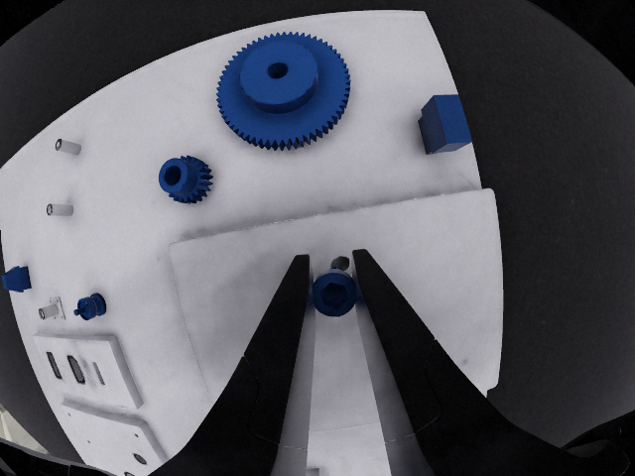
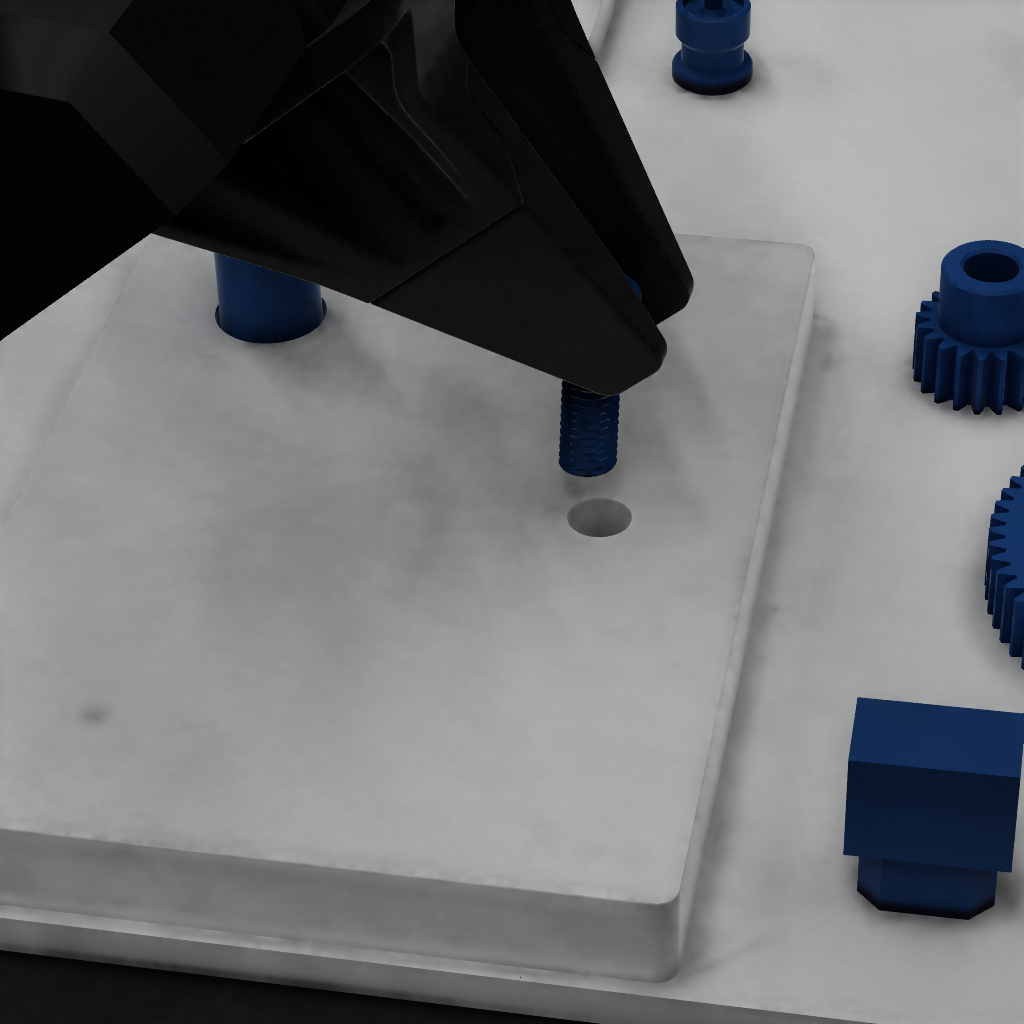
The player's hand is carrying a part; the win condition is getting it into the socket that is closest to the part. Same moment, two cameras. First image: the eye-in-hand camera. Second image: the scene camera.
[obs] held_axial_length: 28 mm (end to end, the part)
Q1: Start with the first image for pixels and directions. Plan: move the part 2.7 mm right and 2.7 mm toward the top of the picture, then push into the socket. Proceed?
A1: Not yet. Swing the part's rear end 4° right, pivoting on its leading end. Then make that move, and push it straight in.
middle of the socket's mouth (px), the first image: (341, 267)
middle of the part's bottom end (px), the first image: (335, 277)
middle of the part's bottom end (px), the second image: (587, 462)
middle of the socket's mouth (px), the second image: (599, 516)
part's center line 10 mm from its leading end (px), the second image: (590, 402)
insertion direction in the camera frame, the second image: [0.02, 0.79, 0.61]
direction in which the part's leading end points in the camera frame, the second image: [-0.02, 0.82, 0.57]
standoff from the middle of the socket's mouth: 7.0 mm
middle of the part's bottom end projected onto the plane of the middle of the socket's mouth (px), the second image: (588, 502)
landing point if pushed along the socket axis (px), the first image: (335, 274)
